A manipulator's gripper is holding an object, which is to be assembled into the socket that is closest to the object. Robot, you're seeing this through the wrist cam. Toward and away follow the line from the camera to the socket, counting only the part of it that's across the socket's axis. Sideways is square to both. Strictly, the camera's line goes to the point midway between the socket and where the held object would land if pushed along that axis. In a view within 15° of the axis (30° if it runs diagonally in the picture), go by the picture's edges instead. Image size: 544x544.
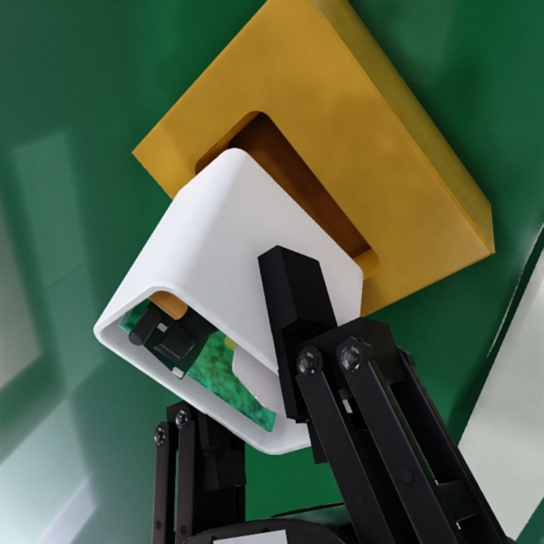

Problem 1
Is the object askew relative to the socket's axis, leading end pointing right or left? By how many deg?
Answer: left, 13.1°
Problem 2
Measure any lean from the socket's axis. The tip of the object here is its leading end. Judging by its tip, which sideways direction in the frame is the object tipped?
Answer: Left
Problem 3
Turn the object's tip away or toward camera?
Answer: away
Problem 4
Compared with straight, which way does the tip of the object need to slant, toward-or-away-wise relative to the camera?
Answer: Away from the camera
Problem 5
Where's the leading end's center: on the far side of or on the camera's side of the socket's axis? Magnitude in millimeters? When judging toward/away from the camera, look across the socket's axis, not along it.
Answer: far side, 3.8 mm
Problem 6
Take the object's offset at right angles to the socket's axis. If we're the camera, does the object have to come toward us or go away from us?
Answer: toward us
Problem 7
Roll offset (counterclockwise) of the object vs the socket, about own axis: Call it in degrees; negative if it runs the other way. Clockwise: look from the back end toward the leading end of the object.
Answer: -1.1
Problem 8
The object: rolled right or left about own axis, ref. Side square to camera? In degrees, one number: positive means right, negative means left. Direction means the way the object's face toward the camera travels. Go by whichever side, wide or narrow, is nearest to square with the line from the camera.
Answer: 31.8
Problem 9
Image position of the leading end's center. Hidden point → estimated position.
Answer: [272, 235]
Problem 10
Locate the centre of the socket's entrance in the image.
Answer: [285, 217]
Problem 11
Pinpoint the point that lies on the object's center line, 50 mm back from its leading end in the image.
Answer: [231, 364]
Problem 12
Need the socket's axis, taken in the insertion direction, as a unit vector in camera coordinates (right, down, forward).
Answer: [0.34, -0.49, 0.81]
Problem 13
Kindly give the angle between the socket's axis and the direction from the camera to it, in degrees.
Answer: 30.1°
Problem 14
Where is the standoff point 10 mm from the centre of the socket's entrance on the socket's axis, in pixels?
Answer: [275, 230]
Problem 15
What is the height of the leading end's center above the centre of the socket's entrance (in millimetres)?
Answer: 7.1 mm
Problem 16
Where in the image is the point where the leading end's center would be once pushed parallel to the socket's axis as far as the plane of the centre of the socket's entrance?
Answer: [280, 226]
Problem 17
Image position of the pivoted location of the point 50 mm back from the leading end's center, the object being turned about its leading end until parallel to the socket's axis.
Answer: [198, 329]
